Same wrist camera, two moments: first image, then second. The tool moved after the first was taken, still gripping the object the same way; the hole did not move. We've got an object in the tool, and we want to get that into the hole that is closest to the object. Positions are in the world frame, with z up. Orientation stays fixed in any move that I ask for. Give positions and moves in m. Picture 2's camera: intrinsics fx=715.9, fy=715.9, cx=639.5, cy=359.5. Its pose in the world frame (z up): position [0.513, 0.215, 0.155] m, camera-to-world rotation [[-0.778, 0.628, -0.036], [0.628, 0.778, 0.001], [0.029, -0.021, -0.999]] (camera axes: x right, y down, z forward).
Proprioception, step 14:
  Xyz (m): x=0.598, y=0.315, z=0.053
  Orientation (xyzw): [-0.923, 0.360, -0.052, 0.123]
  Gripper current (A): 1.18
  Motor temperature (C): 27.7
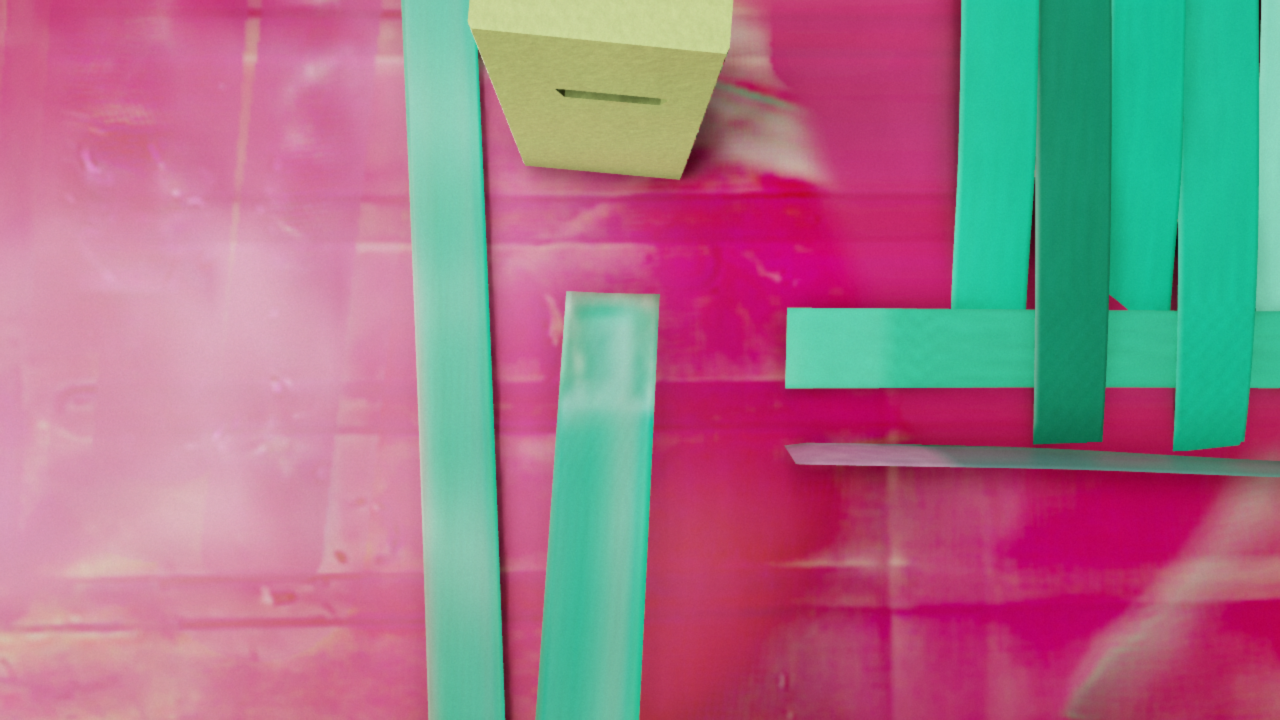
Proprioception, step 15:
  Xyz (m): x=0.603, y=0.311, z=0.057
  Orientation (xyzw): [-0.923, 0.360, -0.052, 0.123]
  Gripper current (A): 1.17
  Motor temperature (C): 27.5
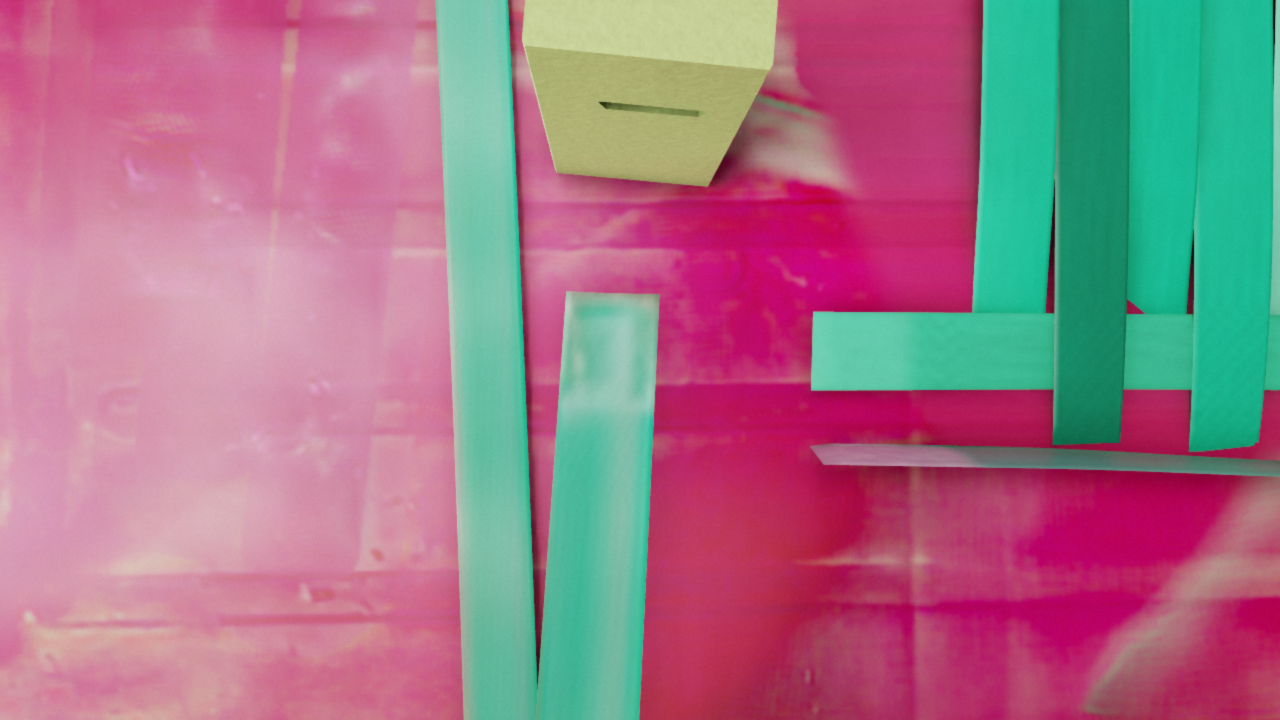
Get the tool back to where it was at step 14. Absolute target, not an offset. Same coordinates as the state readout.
x=0.598, y=0.315, z=0.053
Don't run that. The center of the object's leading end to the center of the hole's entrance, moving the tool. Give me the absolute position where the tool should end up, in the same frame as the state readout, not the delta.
x=0.580, y=0.293, z=0.063
